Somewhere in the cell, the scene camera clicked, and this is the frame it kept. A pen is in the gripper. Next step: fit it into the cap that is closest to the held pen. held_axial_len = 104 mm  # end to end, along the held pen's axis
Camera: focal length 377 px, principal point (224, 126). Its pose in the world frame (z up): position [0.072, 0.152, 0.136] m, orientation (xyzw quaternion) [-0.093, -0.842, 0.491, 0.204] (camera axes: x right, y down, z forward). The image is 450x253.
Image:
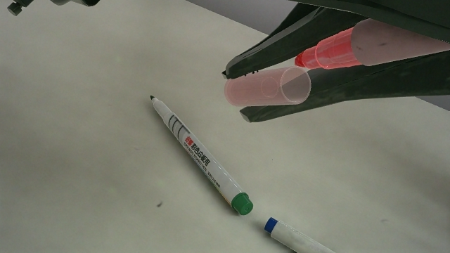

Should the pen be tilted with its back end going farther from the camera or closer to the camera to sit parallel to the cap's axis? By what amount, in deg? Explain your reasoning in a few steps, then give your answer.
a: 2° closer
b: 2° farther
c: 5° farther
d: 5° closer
Leading end at (295, 62)
30 mm back along its center line: (377, 39)
If it were straight, that would be at (371, 47)
The difference has a component of 7.9 px farther from the camera
At about 3.04 px/mm, that's 7.9 / 3.04 = 2.6 mm
Its back end leans asin(2.6 / 30) = 5° that way, so its leading end points closer to the camera
Final answer: d

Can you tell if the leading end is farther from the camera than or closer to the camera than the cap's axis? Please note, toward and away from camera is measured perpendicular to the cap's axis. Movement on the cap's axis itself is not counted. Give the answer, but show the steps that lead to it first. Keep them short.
Leading end at (295, 62), cap at (295, 85)
Gap along the axis ≈ 4.9 mm
Pushed straight in, it lands at (286, 63)
Its miss has a component of 6.8 px closer to the camera
Scale that way ≈ 2.55 px/mm
Offset = 6.8 / 2.55 = 2.7 mm
Final answer: closer

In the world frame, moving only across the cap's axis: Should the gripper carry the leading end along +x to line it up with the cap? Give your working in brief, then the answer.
Move down in the image ≈ 7.2 mm, along [-0.22, 0.45, -0.86]
Move farther from the camera ≈ 2.7 mm, along [-0.98, -0.10, 0.19]
x: 7.2 × -0.22 + 2.7 × -0.98 = -4.2 mm
Final answer: no

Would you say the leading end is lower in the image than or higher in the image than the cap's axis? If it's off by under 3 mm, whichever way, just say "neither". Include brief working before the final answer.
Leading end at (295, 62), cap at (295, 85)
Gap along the axis ≈ 4.9 mm
Pushed straight in, it lands at (286, 63)
Its miss has a component of 22.4 px up in the image
Scale that way ≈ 3.11 px/mm
Offset = 22.4 / 3.11 = 7.2 mm
Final answer: higher

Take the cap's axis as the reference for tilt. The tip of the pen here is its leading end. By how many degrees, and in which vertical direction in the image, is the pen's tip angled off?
4° down

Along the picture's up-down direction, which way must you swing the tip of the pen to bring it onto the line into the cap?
Upward

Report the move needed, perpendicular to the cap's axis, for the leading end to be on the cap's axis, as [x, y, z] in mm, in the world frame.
[-4.2, 3.0, -5.7]

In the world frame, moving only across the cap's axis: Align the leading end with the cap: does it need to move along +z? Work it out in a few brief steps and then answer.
Move down in the image ≈ 7.2 mm, along [-0.22, 0.45, -0.86]
Move farther from the camera ≈ 2.7 mm, along [-0.98, -0.10, 0.19]
z: 7.2 × -0.86 + 2.7 × 0.19 = -5.7 mm
Final answer: no

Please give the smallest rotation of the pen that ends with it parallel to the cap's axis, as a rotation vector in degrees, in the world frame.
[-5, 2, -4]

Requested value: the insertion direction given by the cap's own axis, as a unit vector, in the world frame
[0.00, -0.89, -0.46]
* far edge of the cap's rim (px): (309, 83)
